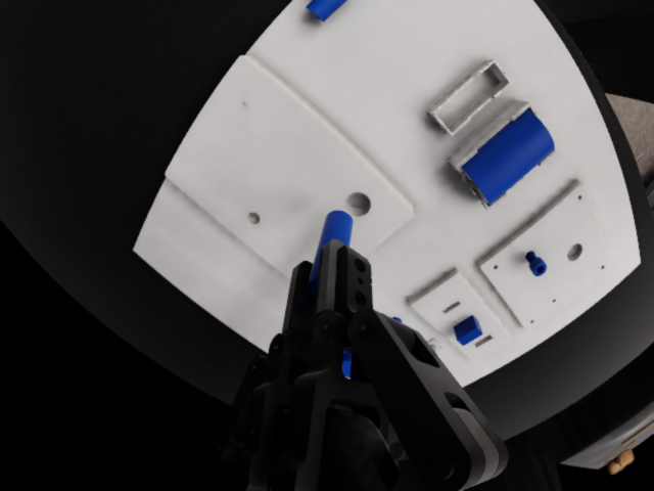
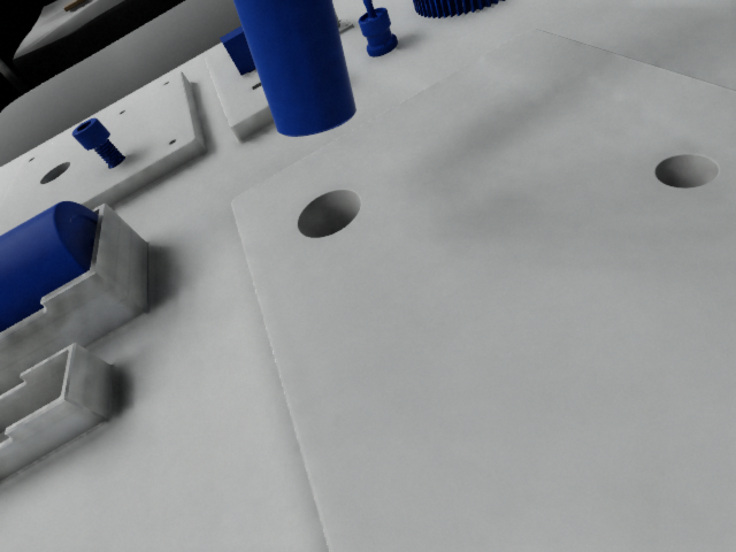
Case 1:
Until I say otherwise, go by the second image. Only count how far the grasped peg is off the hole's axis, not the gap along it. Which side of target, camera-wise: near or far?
Near.
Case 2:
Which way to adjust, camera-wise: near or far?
Far.
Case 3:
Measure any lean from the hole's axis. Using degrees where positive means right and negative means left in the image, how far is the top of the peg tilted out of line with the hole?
11°
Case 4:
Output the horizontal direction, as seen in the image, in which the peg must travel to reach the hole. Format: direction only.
left
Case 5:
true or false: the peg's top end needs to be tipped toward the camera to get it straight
true
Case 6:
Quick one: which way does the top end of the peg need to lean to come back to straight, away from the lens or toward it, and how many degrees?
Toward the lens, 8°
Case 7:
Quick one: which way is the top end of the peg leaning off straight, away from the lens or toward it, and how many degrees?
Away from the lens, 8°
